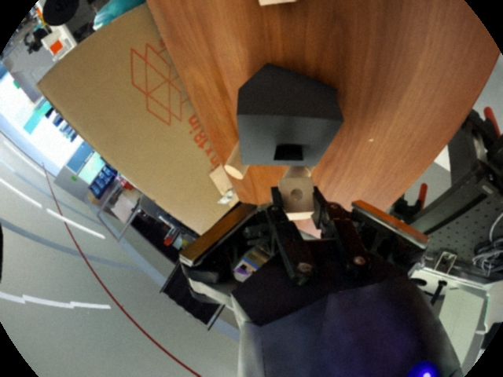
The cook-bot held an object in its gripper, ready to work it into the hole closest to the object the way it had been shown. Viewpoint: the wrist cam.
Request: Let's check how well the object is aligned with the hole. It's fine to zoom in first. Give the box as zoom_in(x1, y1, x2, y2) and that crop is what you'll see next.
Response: zoom_in(230, 120, 340, 230)
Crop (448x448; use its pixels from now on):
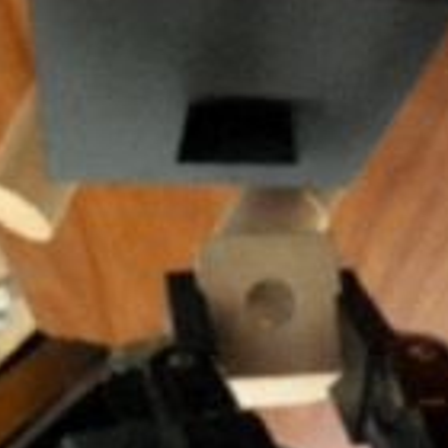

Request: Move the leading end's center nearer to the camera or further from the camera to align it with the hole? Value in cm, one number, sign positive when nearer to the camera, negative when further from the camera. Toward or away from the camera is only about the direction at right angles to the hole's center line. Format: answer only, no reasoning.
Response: 0.0

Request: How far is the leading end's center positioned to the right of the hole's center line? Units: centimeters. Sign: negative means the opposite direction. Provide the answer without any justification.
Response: 0.0

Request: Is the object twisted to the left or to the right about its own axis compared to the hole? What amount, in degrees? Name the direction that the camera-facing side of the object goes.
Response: 7.2° left

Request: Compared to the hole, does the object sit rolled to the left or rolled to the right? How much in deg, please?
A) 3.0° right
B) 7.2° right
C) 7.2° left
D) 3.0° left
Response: C

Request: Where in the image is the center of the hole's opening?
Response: (248, 133)

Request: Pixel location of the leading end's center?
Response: (260, 257)

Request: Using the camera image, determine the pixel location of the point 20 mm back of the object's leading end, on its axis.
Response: (266, 345)

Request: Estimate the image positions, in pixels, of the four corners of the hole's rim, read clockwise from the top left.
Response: (190, 94), (328, 100), (296, 166), (175, 163)

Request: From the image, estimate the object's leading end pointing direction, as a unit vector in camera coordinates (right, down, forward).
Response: [0.00, -0.94, 0.35]

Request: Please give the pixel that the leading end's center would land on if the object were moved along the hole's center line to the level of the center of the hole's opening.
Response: (249, 134)

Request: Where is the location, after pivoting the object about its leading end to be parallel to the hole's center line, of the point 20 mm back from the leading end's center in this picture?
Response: (265, 345)
